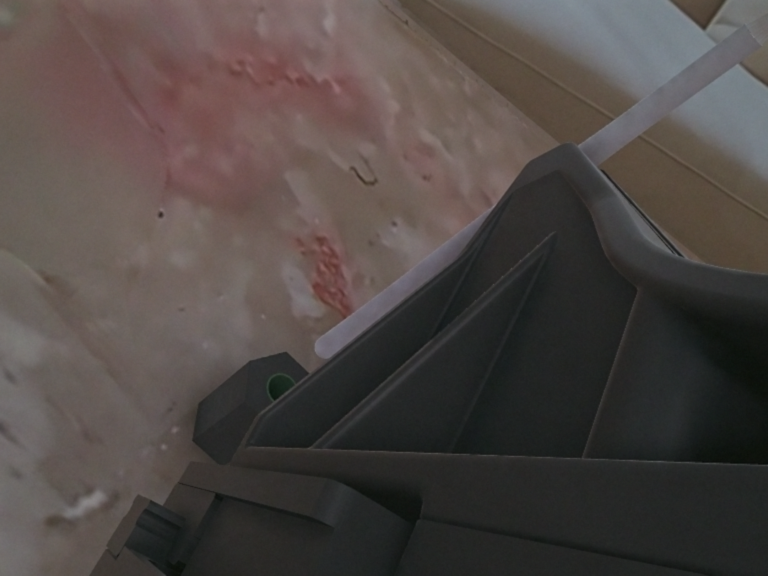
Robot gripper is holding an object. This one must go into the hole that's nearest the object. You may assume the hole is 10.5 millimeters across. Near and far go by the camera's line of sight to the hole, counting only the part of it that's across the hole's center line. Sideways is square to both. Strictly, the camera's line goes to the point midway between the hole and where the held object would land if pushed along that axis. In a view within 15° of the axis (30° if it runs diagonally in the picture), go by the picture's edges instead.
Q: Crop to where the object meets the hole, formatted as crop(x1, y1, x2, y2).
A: crop(170, 260, 410, 500)
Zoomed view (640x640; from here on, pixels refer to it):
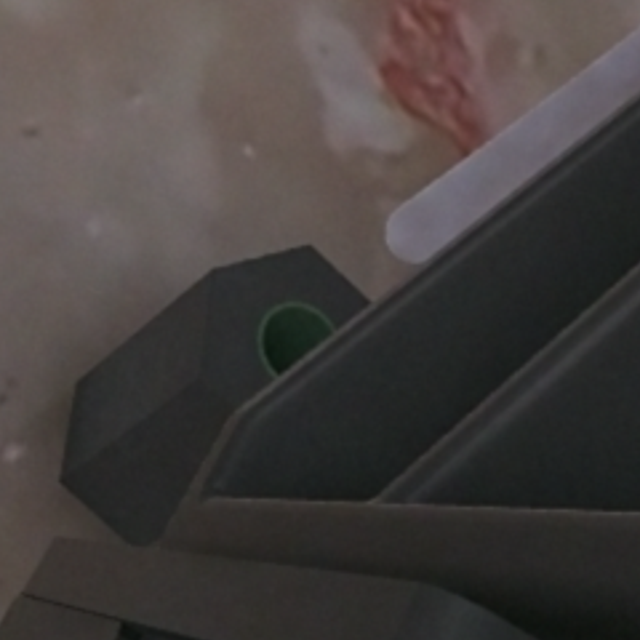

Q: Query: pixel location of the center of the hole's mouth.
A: [300, 346]

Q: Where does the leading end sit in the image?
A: [400, 244]

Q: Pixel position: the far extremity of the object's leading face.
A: [416, 232]

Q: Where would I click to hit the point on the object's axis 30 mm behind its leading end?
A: [567, 122]

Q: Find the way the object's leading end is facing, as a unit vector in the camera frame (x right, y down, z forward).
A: [-0.59, 0.44, 0.68]

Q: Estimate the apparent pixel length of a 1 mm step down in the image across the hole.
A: 8.0

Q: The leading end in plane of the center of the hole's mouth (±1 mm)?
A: no

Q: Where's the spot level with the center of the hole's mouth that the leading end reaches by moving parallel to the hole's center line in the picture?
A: [225, 372]

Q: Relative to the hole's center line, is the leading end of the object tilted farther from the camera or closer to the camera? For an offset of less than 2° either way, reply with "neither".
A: neither

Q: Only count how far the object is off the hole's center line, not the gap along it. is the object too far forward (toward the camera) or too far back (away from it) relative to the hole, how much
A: too far forward, 11.0 mm

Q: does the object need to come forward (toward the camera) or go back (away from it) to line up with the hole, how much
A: back, 11.0 mm
